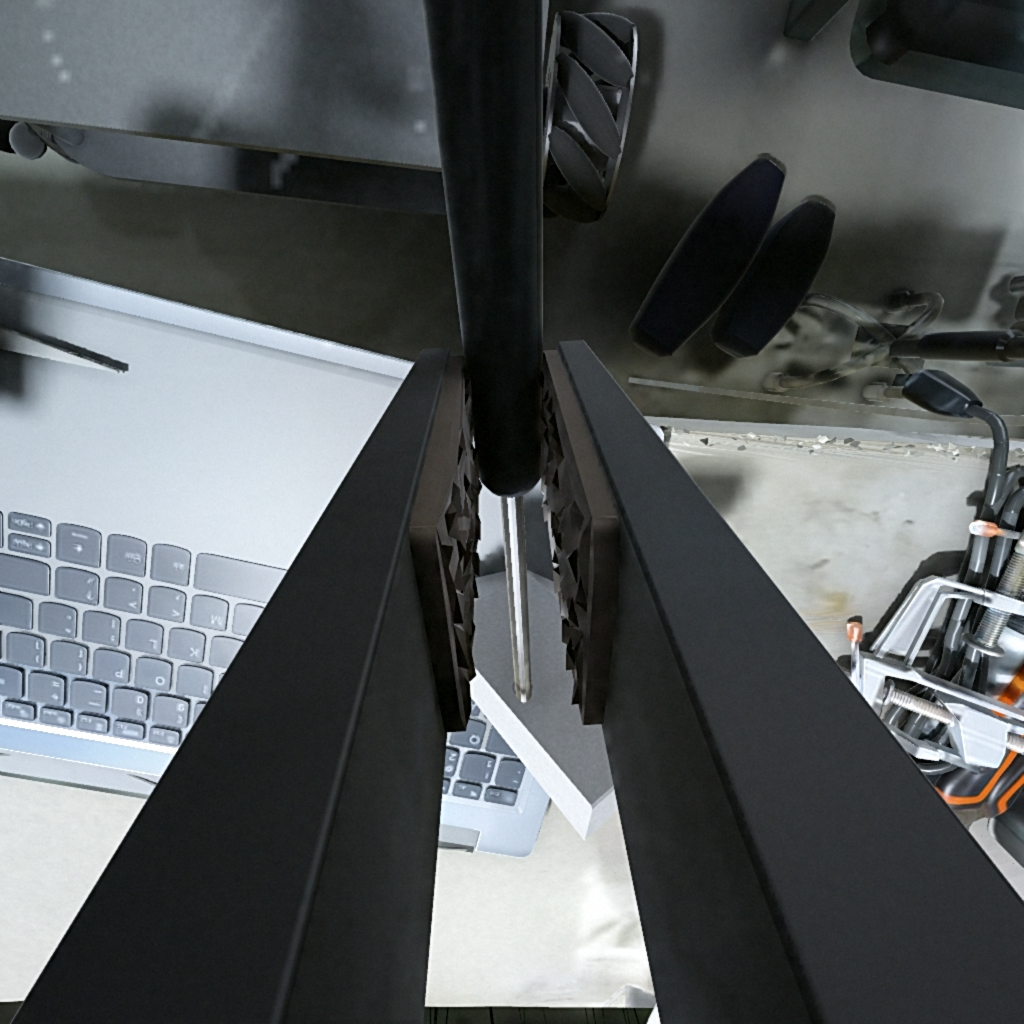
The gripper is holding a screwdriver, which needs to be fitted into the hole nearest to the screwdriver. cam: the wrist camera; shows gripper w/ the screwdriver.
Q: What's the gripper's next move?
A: Swing the screwdriver's back end 4 deg to the right and 5 deg away from the viewer, pivoting on its leading end. Move the screwdriver 1 mm to the left and 8 mm away from the viewer. Then push it straight in.
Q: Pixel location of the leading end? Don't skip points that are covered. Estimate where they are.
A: [524, 703]
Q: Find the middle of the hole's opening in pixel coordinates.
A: [522, 688]
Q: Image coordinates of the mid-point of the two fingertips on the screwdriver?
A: [507, 429]
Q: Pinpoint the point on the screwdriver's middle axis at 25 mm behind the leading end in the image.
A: [521, 647]
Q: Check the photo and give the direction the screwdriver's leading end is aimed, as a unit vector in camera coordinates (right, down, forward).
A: [0.05, 0.76, 0.64]
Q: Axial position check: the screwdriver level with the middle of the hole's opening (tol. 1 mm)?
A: No
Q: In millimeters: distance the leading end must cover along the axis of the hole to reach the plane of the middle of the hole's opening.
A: 4 mm
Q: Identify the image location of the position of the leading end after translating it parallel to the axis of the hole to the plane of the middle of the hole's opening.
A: [523, 713]
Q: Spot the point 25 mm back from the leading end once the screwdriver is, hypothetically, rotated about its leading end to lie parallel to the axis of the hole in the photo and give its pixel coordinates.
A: [528, 640]
